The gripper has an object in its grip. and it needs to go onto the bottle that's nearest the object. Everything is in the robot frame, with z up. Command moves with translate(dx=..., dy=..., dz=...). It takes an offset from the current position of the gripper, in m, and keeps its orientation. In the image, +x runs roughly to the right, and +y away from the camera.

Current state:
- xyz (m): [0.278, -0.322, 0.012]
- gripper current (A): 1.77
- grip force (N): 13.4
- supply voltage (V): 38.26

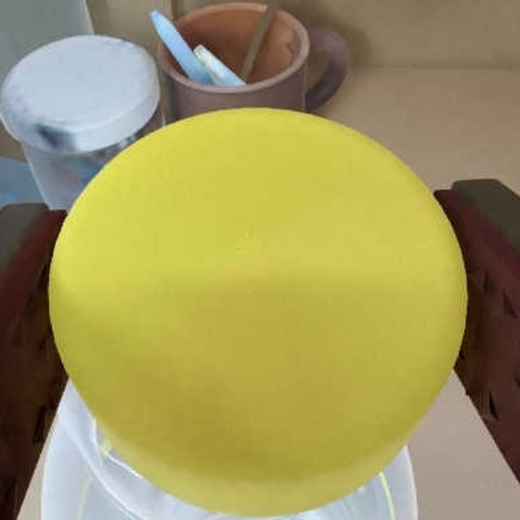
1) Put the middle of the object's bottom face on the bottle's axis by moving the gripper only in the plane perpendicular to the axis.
translate(dx=-0.006, dy=0.001, dz=0.000)

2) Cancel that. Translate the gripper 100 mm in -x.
translate(dx=-0.100, dy=0.000, dz=0.000)
